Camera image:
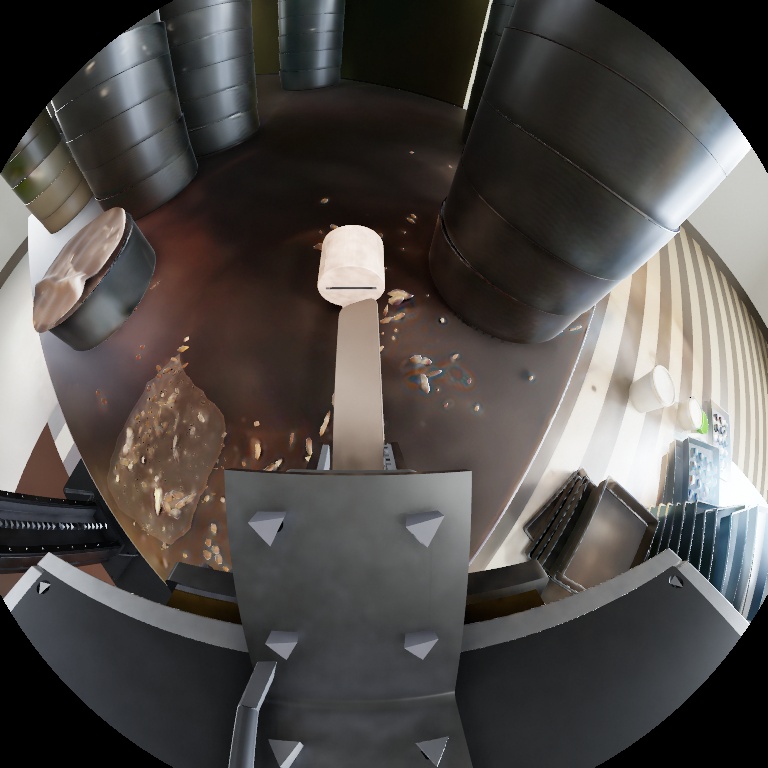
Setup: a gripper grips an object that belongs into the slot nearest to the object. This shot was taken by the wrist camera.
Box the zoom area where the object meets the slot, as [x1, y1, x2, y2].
[270, 250, 480, 460]
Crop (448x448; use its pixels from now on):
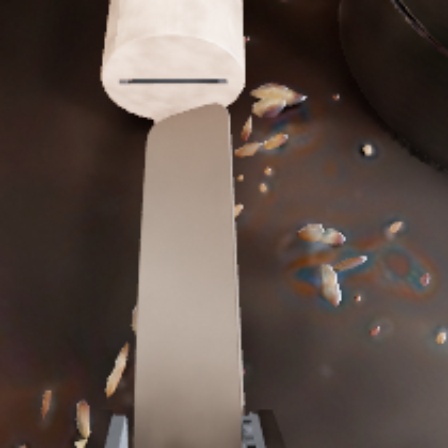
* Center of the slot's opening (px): [172, 81]
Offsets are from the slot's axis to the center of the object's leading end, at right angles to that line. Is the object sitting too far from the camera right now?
Yes
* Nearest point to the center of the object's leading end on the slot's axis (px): [172, 106]
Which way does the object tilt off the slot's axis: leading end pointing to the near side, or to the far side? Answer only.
Far side
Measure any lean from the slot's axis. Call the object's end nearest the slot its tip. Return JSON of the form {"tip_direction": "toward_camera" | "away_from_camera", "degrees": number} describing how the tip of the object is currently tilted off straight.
{"tip_direction": "away_from_camera", "degrees": 7}
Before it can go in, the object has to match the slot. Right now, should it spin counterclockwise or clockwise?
clockwise
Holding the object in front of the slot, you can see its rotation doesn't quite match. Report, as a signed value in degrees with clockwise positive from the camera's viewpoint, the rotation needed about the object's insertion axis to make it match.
+26 degrees
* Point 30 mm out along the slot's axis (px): [170, 160]
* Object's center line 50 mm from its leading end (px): [185, 248]
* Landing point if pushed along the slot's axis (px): [187, 86]
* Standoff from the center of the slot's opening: 10.0 mm
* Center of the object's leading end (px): [187, 111]
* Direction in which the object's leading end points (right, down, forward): [-0.04, -0.89, 0.45]
